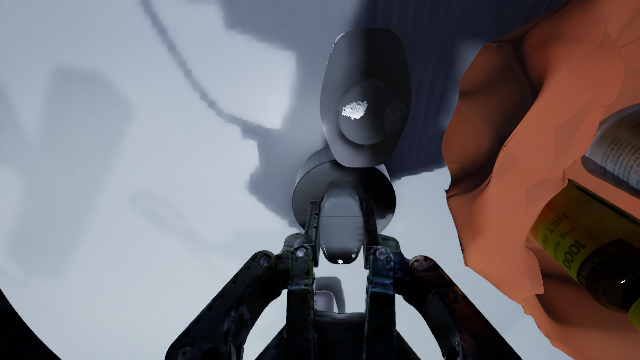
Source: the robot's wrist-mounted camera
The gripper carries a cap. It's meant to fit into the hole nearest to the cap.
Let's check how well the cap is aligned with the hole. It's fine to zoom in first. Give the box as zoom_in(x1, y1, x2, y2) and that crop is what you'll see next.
zoom_in(290, 140, 410, 260)
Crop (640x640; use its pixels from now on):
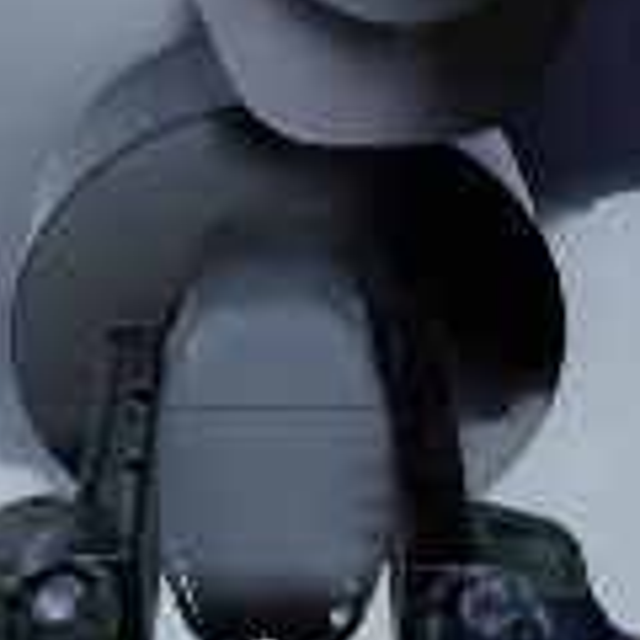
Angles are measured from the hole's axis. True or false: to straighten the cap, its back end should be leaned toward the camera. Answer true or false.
false
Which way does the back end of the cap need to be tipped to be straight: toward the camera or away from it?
The back end needs to be tipped away from the camera.
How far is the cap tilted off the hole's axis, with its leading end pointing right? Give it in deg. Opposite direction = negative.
0
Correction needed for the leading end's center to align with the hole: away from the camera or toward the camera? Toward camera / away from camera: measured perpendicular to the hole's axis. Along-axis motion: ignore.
toward
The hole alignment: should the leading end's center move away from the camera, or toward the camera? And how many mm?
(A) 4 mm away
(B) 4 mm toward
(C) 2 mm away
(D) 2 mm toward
B
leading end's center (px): (271, 421)
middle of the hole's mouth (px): (285, 356)
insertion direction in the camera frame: [0.05, -0.48, 0.88]
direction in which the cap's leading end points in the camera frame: [0.07, -0.21, 0.98]
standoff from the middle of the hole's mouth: 10 mm
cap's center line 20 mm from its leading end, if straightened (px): (275, 523)
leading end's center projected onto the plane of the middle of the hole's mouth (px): (269, 378)
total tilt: 17°
